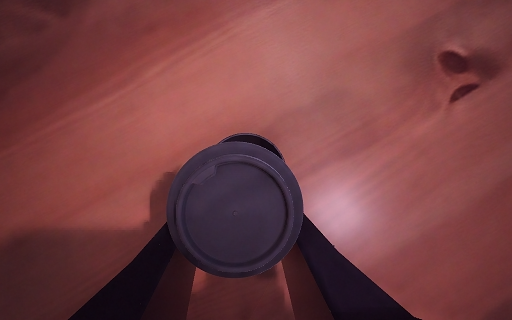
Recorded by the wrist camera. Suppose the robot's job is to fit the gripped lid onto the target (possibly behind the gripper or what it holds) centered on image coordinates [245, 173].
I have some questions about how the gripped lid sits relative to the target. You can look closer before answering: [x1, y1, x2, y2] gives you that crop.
[140, 60, 400, 320]
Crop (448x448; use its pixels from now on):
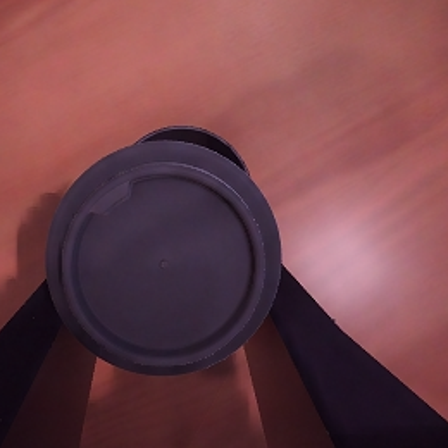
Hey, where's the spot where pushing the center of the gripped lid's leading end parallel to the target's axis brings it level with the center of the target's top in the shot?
[167, 256]
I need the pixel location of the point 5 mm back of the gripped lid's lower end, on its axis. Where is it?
[164, 262]
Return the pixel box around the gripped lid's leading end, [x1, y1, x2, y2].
[48, 140, 279, 370]
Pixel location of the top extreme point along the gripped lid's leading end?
[165, 140]
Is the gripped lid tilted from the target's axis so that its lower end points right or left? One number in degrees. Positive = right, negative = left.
0
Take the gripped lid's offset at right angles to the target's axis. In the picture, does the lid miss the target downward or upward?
It misses downward in the picture.
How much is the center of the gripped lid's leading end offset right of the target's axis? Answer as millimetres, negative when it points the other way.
-3
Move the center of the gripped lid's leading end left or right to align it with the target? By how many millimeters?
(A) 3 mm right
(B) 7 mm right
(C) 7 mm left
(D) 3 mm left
A
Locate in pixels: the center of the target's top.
[182, 195]
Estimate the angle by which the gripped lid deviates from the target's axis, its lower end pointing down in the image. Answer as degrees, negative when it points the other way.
-11
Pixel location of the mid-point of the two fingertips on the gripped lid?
[168, 246]
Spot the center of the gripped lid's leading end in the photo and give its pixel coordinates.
[165, 256]
